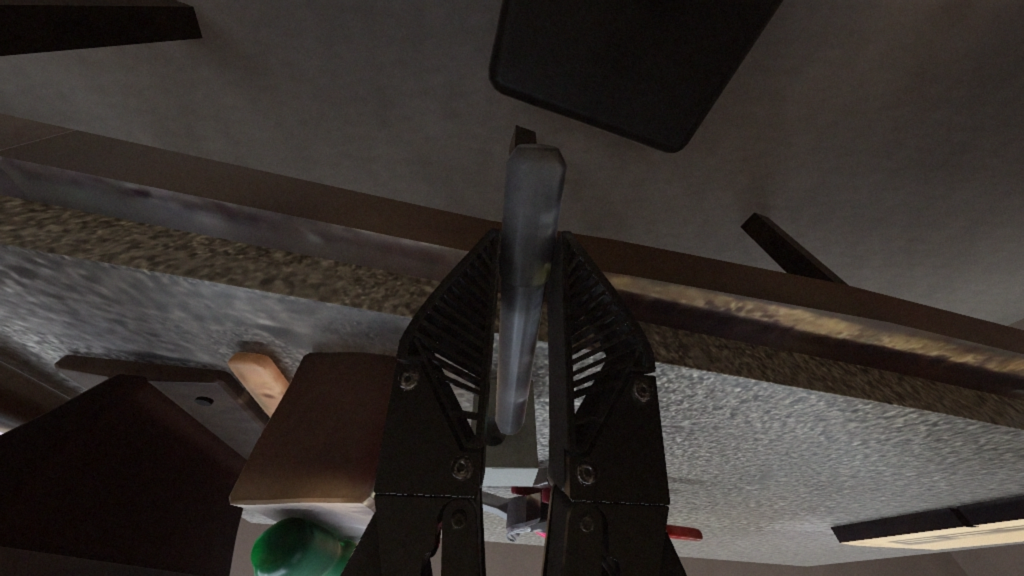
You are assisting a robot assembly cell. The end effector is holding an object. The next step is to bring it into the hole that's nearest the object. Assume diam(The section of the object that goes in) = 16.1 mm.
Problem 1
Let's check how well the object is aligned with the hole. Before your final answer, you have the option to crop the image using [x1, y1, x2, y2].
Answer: [440, 350, 590, 500]
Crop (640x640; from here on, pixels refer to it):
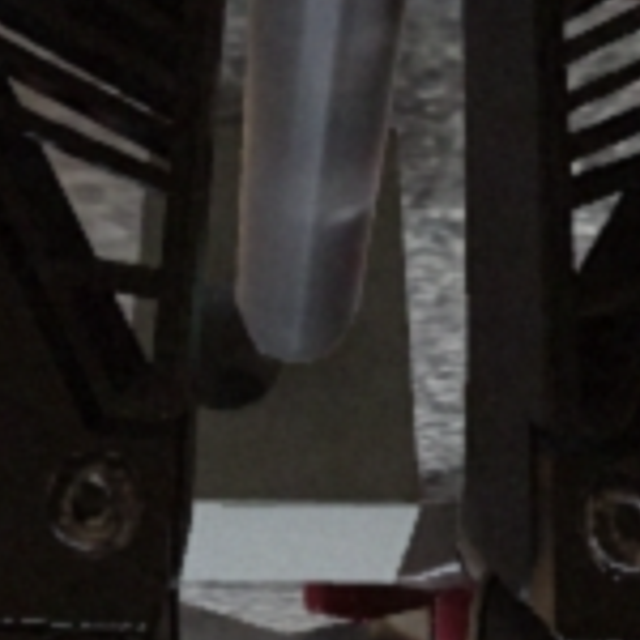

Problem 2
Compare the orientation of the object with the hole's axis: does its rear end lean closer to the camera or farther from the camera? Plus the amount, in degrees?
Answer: Farther, 7 degrees

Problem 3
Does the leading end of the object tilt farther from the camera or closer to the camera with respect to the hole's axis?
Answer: Closer

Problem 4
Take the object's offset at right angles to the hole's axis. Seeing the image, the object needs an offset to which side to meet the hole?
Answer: The left

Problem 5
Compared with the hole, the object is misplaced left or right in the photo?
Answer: Right

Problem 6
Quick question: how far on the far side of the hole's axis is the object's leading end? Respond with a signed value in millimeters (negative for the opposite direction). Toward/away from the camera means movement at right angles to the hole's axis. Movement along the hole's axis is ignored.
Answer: -3.7

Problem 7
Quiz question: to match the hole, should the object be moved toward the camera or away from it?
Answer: Away from it
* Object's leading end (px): (296, 311)
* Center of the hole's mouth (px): (224, 344)
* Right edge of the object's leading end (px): (352, 314)
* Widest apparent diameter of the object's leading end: 112 px
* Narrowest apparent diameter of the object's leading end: 105 px
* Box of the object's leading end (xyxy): [240, 260, 351, 365]
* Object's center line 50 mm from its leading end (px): (322, 55)
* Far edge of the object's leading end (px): (298, 259)
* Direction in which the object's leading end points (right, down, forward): [-0.06, 0.81, 0.58]
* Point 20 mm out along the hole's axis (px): (226, 282)
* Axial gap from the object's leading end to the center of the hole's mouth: 21.5 mm
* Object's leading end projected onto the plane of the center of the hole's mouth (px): (288, 375)
